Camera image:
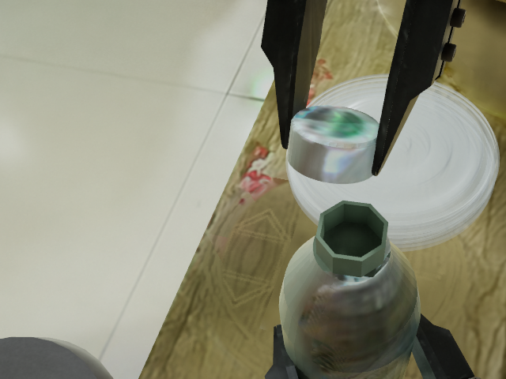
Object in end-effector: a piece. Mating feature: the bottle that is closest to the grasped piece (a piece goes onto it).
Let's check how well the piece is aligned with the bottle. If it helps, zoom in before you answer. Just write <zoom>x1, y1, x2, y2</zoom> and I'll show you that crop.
<zoom>220, 70, 430, 280</zoom>
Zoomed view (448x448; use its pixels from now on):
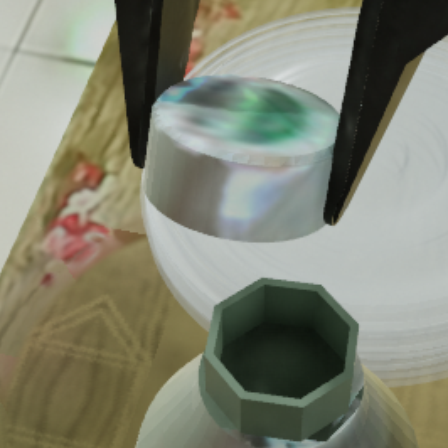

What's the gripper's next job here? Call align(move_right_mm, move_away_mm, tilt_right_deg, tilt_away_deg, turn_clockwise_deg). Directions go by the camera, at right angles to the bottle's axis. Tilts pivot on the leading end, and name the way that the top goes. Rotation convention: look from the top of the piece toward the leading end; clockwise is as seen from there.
align(7.2, -14.5, -8, -23, 0)
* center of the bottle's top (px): (281,339)
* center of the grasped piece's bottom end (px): (237,196)
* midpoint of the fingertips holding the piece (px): (238,192)
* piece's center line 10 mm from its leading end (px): (246,138)
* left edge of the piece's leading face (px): (140,184)
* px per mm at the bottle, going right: 6.3
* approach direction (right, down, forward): [0.10, 0.60, 0.79]
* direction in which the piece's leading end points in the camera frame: [-0.08, 0.85, 0.51]
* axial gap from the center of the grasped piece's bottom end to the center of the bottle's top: 18.5 mm
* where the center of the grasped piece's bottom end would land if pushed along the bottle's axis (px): (238,266)
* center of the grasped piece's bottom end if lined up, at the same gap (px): (284,271)
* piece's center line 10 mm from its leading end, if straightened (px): (237,154)
